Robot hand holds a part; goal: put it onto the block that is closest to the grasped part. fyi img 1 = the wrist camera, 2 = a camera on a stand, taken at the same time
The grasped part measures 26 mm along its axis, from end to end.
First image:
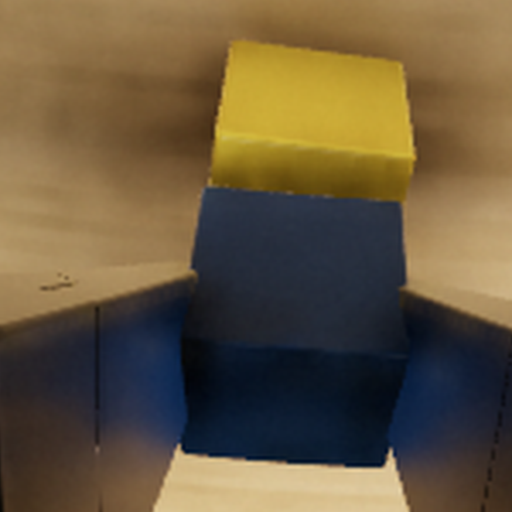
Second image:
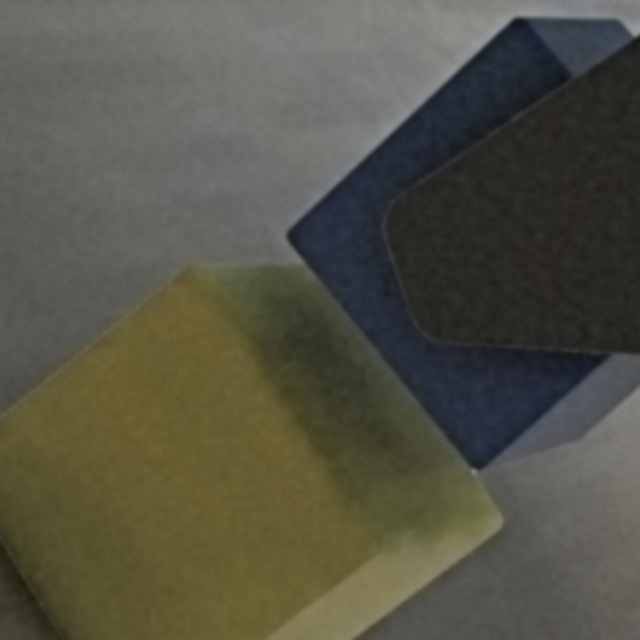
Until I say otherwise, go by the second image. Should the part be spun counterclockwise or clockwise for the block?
Clockwise
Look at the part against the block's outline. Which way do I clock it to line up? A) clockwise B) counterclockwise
A
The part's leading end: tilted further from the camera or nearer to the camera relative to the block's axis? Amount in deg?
nearer, 1°
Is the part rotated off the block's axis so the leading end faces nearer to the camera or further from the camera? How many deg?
nearer, 1°
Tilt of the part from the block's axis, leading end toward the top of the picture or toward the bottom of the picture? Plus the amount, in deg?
down, 4°
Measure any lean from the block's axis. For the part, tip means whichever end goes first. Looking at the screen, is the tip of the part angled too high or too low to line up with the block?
Too low
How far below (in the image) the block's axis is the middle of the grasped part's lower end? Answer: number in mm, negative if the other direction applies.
+0.4
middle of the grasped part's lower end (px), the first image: (296, 257)
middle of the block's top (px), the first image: (302, 224)
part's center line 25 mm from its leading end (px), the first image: (289, 406)
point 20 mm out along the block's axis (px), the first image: (300, 323)
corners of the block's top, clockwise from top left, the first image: (214, 132), (418, 157), (381, 303), (198, 282)
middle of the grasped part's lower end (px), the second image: (432, 343)
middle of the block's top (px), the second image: (356, 395)
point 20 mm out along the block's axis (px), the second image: (545, 249)
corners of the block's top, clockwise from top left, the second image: (189, 258), (333, 254), (512, 523), (381, 550)
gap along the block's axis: 7.6 mm
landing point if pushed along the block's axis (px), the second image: (362, 397)
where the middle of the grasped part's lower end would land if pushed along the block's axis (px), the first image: (297, 222)
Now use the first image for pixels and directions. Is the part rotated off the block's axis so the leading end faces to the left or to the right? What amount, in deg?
right, 1°
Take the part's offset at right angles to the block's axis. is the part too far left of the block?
yes
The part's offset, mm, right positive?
-0.8 mm
